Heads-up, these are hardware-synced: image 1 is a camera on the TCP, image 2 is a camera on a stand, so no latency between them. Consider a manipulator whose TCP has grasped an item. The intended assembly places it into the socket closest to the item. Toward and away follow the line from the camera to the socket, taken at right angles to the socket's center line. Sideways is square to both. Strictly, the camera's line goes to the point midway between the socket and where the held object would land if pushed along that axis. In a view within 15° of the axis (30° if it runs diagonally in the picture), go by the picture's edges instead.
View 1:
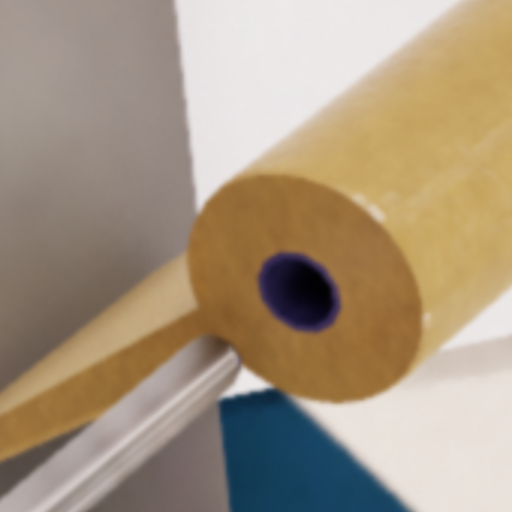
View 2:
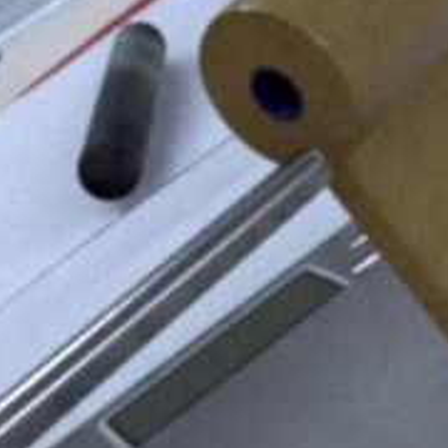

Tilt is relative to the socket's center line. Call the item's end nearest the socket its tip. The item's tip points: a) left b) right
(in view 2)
b

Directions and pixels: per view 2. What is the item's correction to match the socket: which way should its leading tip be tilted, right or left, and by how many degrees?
Left, 6.1 degrees

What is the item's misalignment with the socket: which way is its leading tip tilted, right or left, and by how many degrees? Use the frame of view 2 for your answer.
Right, 6.1 degrees

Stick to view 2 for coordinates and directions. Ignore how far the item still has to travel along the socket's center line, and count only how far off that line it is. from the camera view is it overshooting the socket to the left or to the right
to the right

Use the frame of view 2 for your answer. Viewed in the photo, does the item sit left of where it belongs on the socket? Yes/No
No

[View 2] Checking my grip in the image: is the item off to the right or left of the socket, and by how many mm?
Right, 7 mm
